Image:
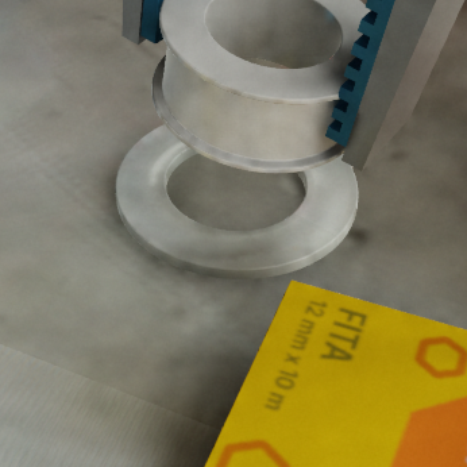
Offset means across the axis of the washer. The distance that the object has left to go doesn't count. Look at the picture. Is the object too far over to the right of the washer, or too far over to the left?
right
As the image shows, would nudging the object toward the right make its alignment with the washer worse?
Yes
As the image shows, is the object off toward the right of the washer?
Yes
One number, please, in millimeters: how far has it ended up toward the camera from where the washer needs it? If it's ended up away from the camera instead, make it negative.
+17 mm
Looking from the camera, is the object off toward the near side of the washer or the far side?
Near side
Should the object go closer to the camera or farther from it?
Farther
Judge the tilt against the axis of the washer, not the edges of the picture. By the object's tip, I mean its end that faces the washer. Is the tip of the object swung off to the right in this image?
No.
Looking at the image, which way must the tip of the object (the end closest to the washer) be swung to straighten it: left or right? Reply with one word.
right
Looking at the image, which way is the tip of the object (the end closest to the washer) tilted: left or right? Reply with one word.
left
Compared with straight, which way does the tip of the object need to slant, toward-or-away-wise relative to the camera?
Toward the camera
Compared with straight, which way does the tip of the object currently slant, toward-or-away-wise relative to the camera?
Away from the camera
